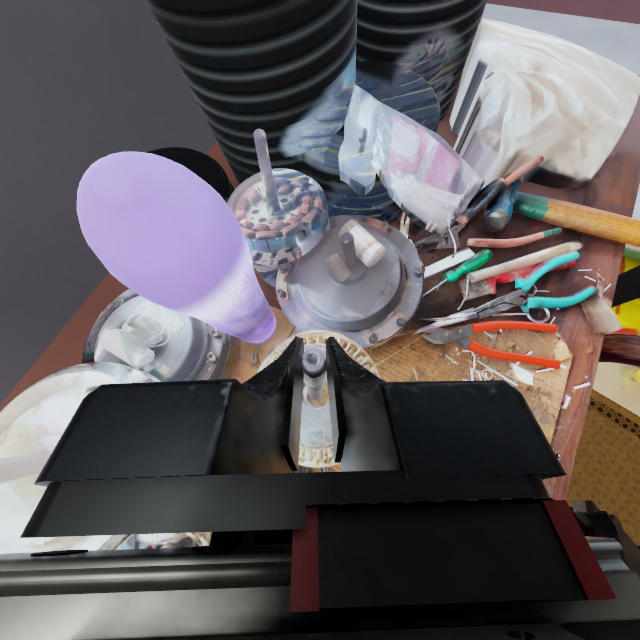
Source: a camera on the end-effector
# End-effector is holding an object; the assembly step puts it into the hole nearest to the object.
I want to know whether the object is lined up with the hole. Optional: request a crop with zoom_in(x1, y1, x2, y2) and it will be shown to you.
zoom_in(280, 350, 380, 450)
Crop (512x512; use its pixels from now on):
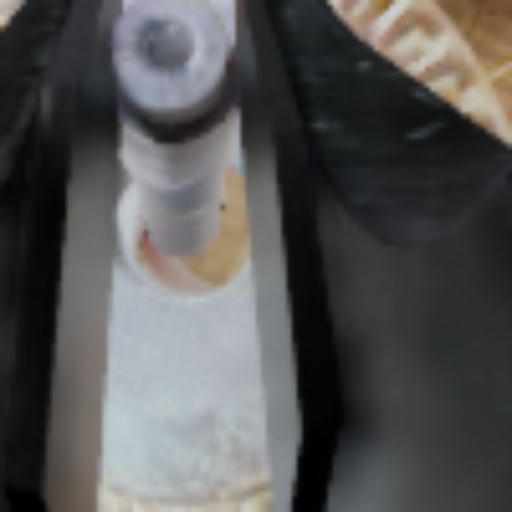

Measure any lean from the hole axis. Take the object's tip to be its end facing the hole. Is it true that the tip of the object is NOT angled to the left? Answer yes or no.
no

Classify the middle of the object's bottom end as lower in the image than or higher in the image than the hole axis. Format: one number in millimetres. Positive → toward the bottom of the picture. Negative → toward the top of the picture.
0

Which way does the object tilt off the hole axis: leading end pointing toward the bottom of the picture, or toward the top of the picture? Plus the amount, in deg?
Down, 7.3°

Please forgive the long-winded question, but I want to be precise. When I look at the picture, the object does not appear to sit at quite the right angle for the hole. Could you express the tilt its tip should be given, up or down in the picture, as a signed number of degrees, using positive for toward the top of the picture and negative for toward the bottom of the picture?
+7.3°

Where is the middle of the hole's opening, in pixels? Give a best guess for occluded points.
(185, 222)

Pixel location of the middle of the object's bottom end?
(182, 219)

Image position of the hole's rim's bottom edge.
(184, 299)

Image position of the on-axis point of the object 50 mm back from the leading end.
(179, 168)

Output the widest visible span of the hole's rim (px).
152 px

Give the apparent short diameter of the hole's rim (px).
144 px

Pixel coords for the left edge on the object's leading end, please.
(144, 219)

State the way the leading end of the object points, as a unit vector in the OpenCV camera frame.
[0.00, 0.42, 0.91]

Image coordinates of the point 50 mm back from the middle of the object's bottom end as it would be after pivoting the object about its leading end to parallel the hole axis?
(142, 212)

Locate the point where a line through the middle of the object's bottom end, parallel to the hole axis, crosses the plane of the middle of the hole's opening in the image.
(185, 220)
